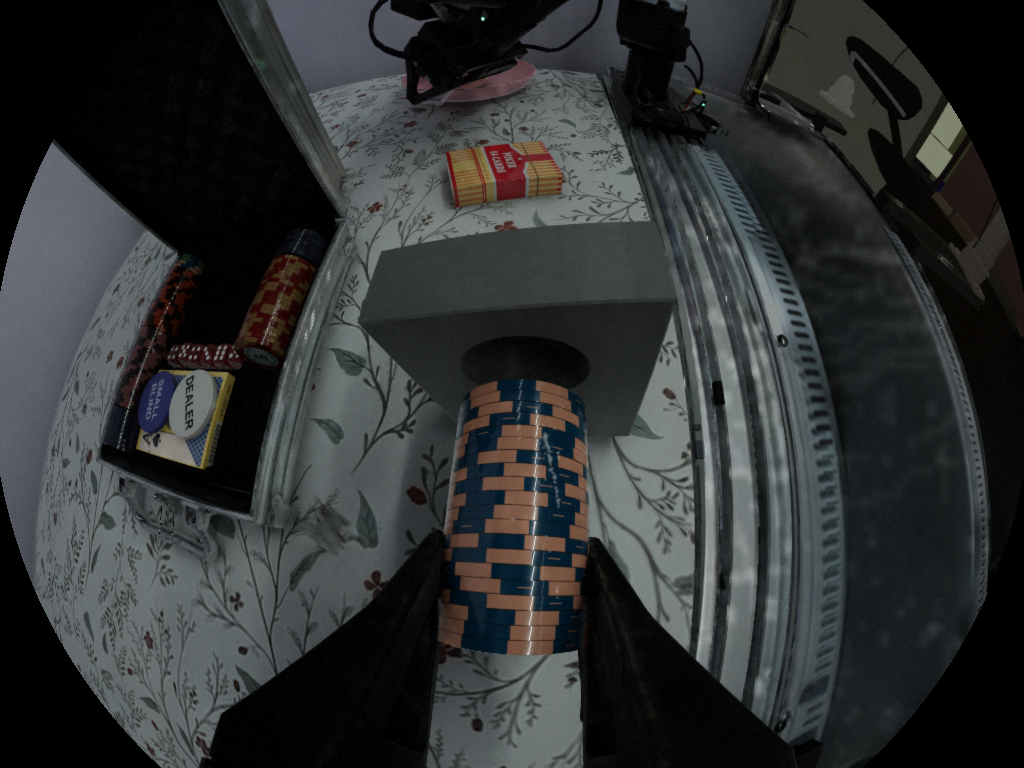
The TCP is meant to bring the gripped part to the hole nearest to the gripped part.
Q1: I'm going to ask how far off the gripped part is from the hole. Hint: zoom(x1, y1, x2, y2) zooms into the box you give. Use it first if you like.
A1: zoom(330, 300, 760, 730)
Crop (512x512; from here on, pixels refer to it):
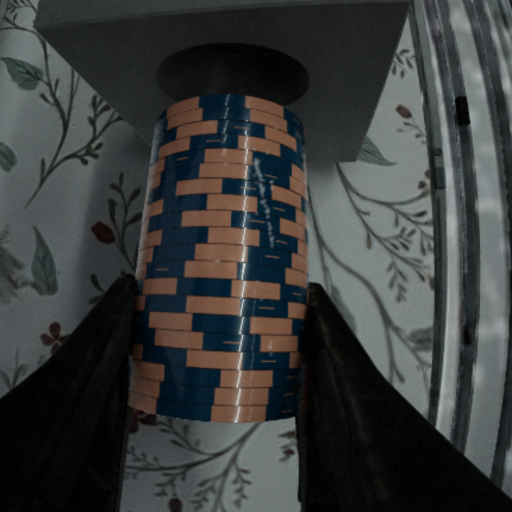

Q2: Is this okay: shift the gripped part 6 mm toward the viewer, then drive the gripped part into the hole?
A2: No. Swing the gripped part's rear end 9 deg away from the viewer, pivoting on its leading end. Then make that move, and slide it straight in.

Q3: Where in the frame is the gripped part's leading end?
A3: x=229, y=135

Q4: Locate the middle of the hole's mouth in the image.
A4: x=232, y=83

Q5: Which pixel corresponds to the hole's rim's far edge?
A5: x=231, y=113

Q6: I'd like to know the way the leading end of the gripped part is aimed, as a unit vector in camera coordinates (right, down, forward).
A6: [0.06, -0.84, 0.54]

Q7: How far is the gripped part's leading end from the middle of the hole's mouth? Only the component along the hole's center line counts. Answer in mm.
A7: 12 mm

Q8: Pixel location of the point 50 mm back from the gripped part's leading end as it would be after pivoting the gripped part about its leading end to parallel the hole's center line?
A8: x=221, y=328

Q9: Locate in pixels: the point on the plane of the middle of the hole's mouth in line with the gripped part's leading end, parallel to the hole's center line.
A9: x=231, y=92
